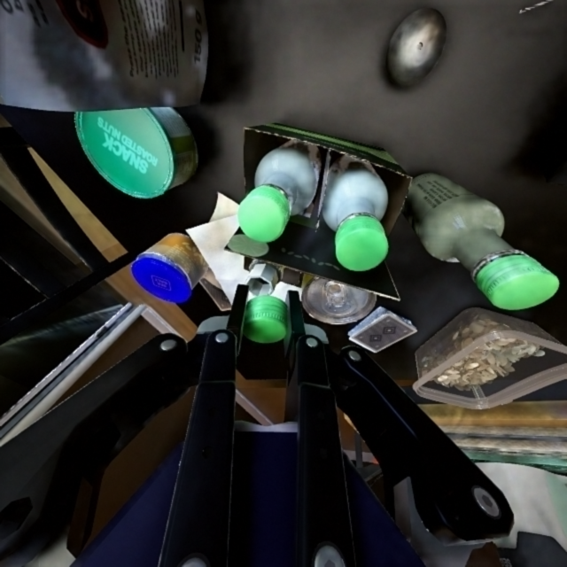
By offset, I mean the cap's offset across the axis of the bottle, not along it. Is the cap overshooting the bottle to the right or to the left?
right

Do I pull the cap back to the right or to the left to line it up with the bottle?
left

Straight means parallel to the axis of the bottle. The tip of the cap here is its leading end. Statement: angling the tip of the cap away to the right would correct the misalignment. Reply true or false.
true

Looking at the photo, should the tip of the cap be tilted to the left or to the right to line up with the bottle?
To the right.

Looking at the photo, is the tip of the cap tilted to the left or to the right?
To the left.
